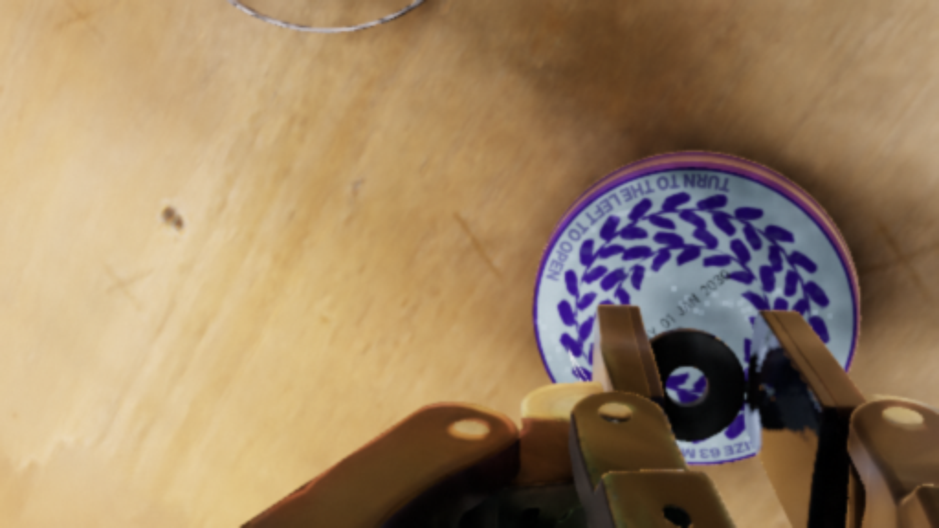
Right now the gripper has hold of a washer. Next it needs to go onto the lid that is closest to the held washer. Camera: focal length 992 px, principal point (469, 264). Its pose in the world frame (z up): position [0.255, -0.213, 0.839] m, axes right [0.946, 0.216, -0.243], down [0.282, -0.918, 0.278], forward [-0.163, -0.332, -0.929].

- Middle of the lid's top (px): (688, 318)
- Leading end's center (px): (685, 383)
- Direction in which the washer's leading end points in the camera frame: [0.05, -0.17, 0.98]
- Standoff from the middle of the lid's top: 34.5 mm
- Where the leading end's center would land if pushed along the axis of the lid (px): (692, 317)
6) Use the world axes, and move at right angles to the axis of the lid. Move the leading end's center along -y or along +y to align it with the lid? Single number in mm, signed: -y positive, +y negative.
+0.5
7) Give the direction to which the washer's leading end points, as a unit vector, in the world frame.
[-0.17, -0.16, -0.97]
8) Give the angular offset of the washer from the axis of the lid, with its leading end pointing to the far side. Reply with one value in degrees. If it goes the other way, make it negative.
+7
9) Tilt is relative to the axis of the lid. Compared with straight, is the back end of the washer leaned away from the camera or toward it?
Toward the camera
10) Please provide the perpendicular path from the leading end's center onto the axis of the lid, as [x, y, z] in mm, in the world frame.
[-0.7, -0.5, 0.0]
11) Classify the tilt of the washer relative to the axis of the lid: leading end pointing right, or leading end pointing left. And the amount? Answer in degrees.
11 degrees left
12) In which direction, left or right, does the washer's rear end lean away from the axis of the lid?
Right
